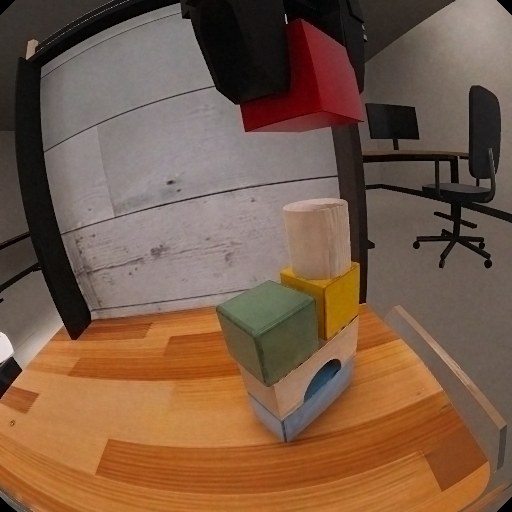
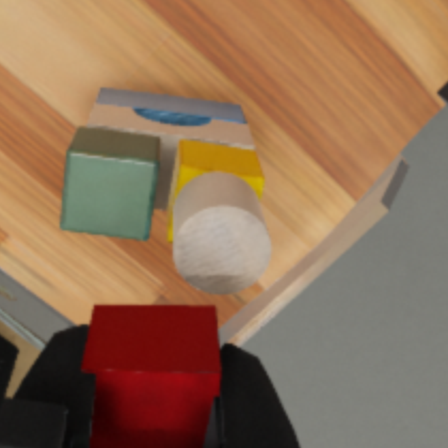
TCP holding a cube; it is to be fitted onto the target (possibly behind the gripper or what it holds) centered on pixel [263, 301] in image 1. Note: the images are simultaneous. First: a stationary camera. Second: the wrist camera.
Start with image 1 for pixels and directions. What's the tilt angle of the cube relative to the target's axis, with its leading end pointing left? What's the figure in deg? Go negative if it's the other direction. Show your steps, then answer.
Leading end at [308, 124]
20 mm back along its center line: [297, 70]
If it were straight, that would be at [297, 70]
The difference has a component of 0.3 px left
At about 2.97 px/mm, that's 0.3 / 2.97 = 0.1 mm
Its tail end leans asin(0.1 / 20) = 0° that way
Final answer: 0
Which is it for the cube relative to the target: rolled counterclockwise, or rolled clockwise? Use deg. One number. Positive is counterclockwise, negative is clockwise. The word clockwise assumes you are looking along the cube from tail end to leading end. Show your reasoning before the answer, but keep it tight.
Across its leading end, its midline runs from [275, 132] to [347, 117]
Matched to the target, that would run from [279, 132] to [344, 116]
So it's rolled about 8° counterclockwise
Final answer: 8
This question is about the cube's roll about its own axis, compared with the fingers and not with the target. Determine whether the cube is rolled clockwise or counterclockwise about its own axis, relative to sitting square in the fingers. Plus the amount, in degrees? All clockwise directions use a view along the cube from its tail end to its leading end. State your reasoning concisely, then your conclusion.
Across its leading end, its midline runs from [275, 132] to [347, 117]
Square in the fingers, that would run from [279, 132] to [344, 116]
So it's rolled about 8° counterclockwise
Final answer: counterclockwise, 8°
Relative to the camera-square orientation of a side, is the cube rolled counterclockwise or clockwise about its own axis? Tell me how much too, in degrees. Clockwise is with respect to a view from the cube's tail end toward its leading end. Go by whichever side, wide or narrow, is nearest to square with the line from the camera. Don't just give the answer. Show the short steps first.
Across its leading end, its midline runs from [275, 132] to [347, 117]
Square to the camera, that would run from [266, 130] to [350, 120]
So it's rolled about 31° clockwise
Final answer: clockwise, 31°
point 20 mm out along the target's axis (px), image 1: [255, 253]
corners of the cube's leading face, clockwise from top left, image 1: [244, 132], [322, 110], [364, 121], [299, 132]
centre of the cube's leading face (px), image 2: [154, 351]
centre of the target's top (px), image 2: [108, 197]
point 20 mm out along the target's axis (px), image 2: [103, 222]
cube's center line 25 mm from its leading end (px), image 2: [151, 411]
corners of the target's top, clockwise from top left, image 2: [66, 150], [160, 162], [148, 243], [58, 231]
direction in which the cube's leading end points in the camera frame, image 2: [0.00, -0.46, 0.89]
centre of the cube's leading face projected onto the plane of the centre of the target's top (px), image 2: [158, 248]
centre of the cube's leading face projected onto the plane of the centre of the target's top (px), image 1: [325, 292]
